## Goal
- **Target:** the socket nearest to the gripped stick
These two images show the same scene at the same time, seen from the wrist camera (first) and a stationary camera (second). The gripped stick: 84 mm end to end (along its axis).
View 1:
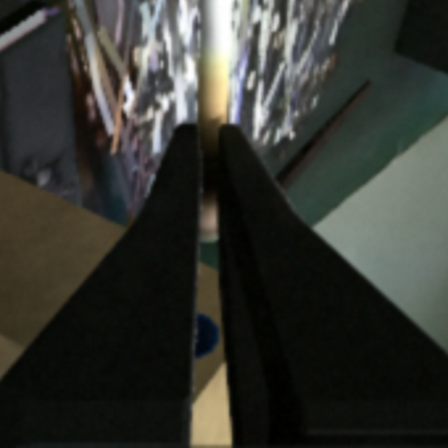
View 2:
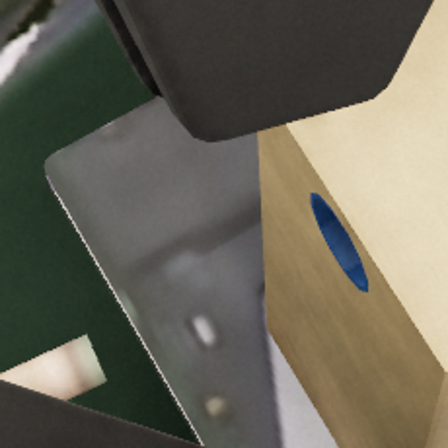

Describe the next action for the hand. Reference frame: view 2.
Swing the gripped stick's rear end 4 deg toward the bottom of the picture and 4 deg nearer to the camera, pivoting on its leading end. Move the gripped stick 1.9 mm further from the camera. Then guide it straight in.
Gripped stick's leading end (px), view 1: [206, 232]
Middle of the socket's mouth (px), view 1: [188, 334]
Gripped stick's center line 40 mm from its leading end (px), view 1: [216, 21]
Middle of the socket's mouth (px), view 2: [339, 242]
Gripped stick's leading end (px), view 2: [96, 357]
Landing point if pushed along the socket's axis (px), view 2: [334, 225]
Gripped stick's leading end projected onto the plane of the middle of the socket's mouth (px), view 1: [202, 336]
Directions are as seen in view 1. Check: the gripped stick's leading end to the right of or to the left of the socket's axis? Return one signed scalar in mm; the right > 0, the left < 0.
2.5
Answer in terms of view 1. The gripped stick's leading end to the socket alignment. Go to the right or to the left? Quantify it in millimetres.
Left, 2.5 mm
